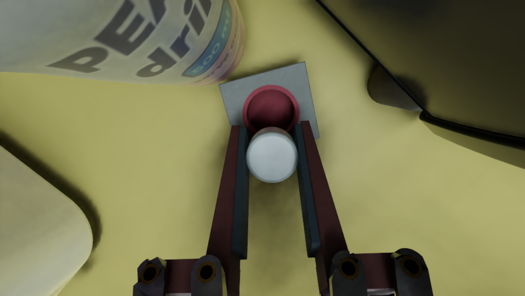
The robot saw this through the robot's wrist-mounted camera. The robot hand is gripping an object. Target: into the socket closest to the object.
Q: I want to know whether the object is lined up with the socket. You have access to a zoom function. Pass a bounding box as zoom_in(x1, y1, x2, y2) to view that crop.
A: zoom_in(180, 40, 350, 210)
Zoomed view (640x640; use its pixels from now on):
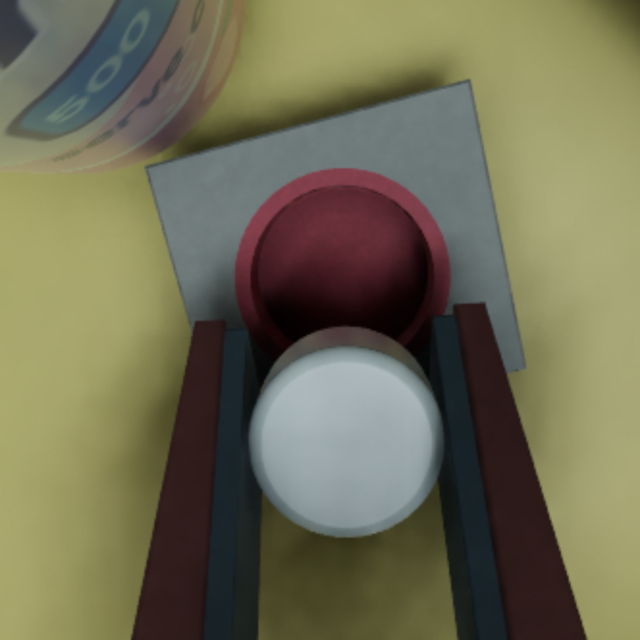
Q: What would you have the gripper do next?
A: Shift the object 18 mm toward the top of the picture. Then push it straight in.
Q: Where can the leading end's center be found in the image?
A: (346, 413)
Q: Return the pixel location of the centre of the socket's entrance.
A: (341, 280)
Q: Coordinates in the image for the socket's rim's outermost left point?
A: (250, 279)
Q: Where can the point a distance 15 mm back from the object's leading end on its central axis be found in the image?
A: (346, 437)
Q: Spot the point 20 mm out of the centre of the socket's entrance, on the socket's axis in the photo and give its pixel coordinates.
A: (340, 292)
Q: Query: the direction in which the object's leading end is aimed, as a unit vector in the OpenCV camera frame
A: [0.04, -0.20, 0.98]
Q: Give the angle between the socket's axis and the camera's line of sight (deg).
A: 5
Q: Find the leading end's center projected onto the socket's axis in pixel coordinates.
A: (340, 291)
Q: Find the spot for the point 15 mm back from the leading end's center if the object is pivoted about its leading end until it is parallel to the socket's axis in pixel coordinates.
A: (345, 440)
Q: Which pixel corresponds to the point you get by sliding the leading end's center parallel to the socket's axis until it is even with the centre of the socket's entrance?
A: (347, 388)
